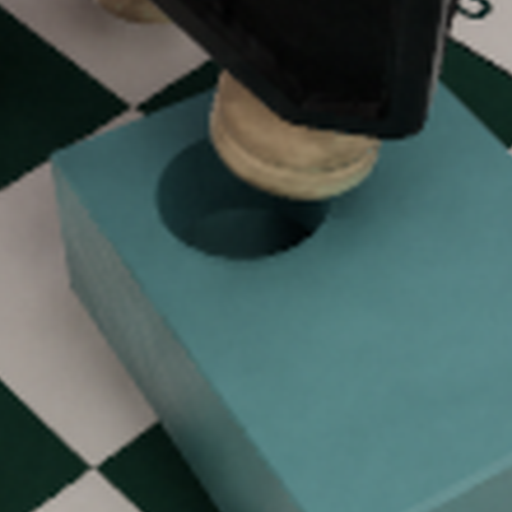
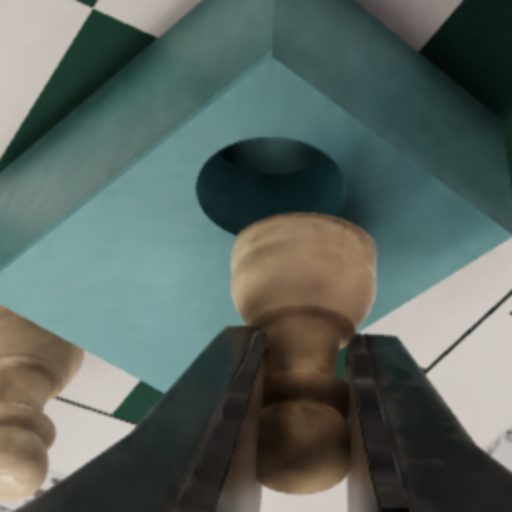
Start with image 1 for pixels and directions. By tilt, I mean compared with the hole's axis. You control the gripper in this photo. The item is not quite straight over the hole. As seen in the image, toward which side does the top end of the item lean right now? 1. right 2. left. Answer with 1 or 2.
1
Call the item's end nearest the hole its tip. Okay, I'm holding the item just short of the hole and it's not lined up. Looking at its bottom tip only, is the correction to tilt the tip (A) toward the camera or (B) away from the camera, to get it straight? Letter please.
A
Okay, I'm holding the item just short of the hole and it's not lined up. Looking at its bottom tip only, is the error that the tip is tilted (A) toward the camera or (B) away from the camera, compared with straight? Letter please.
B
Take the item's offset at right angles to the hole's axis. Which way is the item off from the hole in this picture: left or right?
right
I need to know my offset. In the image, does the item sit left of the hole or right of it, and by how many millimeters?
Right of it, 5 mm
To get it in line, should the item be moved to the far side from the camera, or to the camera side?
To the camera side, 3 mm.
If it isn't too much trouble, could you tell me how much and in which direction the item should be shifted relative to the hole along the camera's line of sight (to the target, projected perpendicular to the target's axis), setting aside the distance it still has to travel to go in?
3 mm toward the camera
